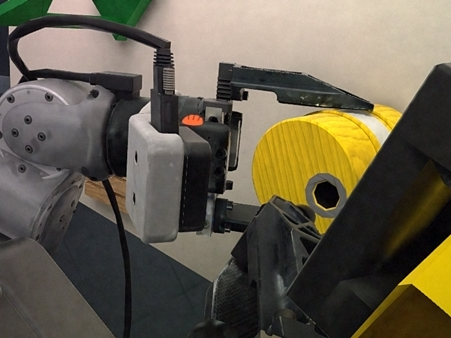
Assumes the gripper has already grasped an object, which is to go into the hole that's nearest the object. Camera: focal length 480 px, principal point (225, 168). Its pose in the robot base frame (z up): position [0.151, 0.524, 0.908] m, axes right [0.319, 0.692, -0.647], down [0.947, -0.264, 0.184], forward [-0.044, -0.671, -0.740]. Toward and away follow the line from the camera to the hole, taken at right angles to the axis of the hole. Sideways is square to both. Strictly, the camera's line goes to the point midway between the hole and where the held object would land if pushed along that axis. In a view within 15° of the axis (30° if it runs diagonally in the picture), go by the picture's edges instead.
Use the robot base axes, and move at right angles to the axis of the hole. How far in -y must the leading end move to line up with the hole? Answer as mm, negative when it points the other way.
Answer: 6.3
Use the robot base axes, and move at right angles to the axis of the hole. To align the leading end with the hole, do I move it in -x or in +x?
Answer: -x
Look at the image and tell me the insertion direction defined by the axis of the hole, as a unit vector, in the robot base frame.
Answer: [0.00, 0.00, -1.00]
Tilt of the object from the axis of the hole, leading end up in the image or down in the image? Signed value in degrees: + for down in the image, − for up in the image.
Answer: 0.5
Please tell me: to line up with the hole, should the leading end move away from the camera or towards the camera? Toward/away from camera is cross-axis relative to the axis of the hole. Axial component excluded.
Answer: away
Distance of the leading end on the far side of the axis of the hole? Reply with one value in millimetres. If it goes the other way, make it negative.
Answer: -5.7
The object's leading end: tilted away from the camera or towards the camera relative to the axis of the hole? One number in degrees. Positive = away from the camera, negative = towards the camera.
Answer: 4.1
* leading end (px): (305, 215)
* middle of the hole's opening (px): (325, 195)
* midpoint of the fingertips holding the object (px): (266, 221)
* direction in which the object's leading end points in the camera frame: [0.60, -0.15, 0.78]
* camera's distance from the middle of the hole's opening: 23.5 cm
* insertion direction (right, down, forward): [0.65, -0.18, 0.74]
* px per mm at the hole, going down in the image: 2.1
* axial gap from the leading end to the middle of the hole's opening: 29.8 mm
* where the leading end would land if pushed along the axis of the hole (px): (339, 199)
